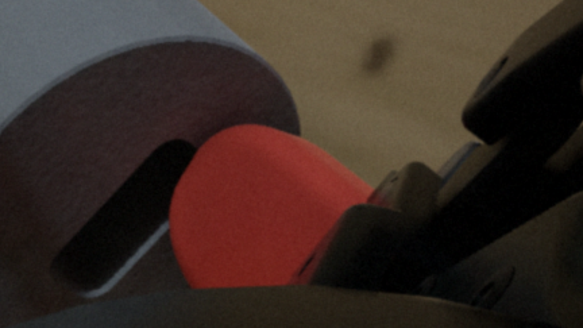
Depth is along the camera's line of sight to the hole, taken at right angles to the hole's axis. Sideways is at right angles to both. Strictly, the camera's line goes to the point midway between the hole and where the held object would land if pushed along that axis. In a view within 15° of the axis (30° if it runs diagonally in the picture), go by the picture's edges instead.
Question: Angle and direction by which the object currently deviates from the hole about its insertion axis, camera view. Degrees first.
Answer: 16° counterclockwise
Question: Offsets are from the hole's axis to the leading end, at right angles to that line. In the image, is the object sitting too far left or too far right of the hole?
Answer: Right
